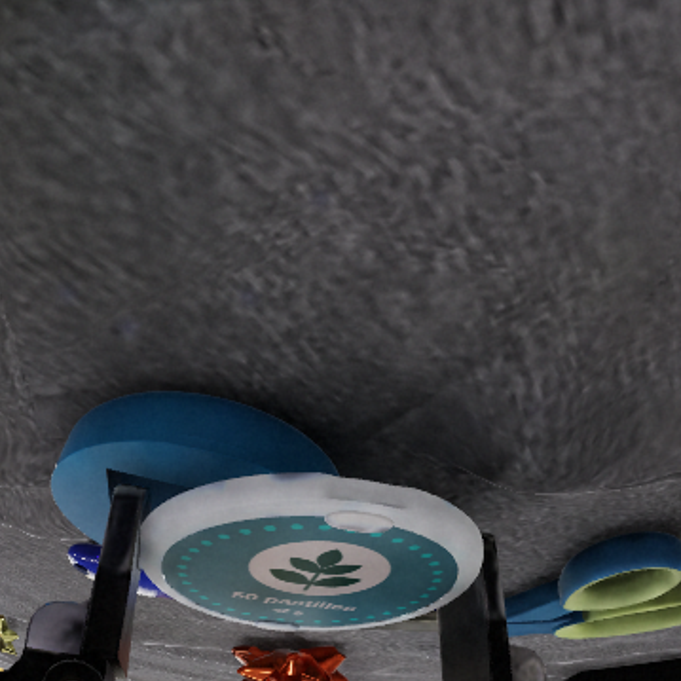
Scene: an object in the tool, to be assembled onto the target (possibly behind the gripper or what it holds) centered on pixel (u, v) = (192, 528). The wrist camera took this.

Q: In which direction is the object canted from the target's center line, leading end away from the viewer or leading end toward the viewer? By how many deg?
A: 1° away

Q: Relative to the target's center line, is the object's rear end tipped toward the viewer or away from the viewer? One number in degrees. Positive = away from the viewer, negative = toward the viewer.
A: -1

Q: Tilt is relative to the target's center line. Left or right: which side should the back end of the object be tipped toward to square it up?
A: Left

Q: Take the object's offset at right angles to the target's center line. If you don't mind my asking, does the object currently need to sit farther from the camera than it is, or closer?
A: farther

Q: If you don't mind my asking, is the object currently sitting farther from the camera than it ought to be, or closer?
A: closer

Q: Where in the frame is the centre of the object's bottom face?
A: [310, 563]

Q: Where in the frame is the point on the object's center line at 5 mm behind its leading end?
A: [309, 583]

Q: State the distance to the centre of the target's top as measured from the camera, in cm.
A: 14.8 cm

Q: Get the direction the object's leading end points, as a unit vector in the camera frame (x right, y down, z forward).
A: [0.04, -0.81, 0.59]

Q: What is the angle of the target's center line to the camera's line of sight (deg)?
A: 66
